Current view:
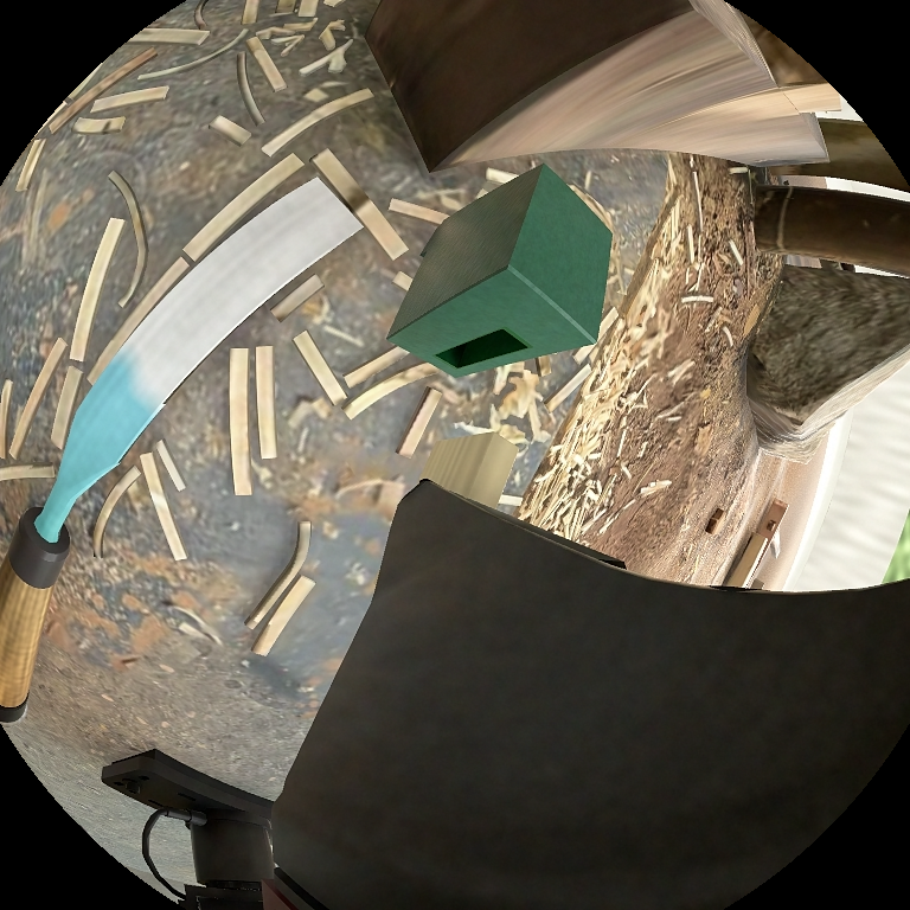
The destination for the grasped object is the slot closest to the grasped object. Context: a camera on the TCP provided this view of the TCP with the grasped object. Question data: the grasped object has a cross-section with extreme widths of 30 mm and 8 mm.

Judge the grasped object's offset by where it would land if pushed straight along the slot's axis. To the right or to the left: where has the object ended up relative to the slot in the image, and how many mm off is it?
To the right, 6.5 mm

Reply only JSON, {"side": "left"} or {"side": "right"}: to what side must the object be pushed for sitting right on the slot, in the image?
{"side": "left"}

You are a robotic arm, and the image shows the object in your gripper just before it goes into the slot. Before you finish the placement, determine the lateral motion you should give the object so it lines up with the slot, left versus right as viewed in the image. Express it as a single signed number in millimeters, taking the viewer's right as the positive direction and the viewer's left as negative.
-6.5 mm

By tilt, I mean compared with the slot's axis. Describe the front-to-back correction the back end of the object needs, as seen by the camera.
Leaning away from the camera

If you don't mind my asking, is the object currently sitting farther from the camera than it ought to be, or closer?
farther

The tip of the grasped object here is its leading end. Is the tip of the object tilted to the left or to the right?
The tip is tilted to the right.

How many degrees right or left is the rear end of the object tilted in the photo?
5° left.
